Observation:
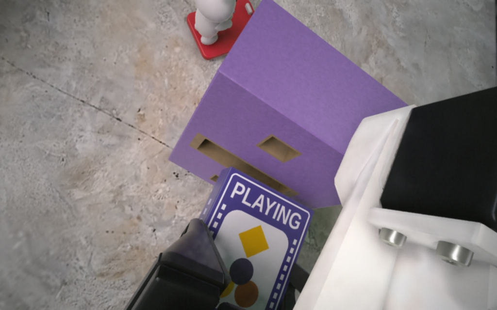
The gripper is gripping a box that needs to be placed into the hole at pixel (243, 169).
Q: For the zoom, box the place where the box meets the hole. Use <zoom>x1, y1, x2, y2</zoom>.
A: <zoom>150, 80, 380, 310</zoom>
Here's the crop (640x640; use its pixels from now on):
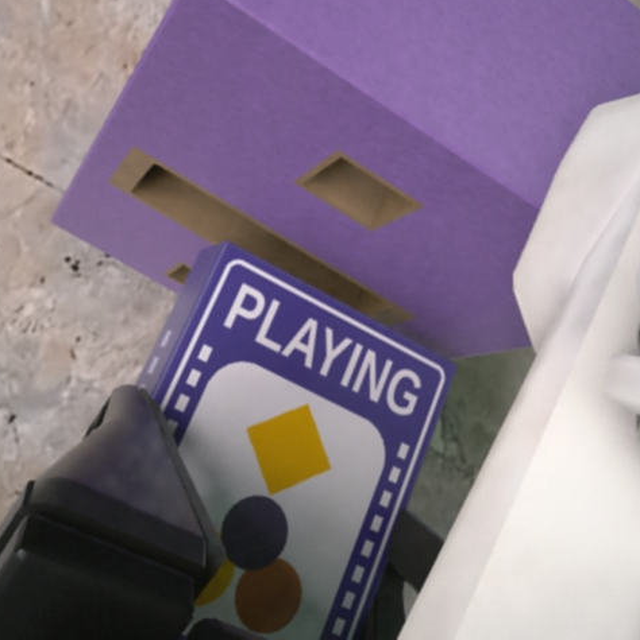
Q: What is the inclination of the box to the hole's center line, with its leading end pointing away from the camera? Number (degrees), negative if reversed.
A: -7.5
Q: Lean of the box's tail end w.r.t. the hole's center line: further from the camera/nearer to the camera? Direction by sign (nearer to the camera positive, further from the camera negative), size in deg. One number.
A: -7.5
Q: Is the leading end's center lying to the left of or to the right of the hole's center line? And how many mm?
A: Right, 19.5 mm
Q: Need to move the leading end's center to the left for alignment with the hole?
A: Yes
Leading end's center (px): (329, 305)
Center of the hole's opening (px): (260, 248)
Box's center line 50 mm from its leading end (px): (236, 525)
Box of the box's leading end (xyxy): [200, 238, 459, 364]
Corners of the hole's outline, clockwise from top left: (154, 162), (394, 307), (348, 320), (130, 192)
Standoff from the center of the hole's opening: 6.1 mm
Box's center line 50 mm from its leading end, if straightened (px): (237, 525)
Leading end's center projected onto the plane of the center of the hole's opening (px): (338, 282)
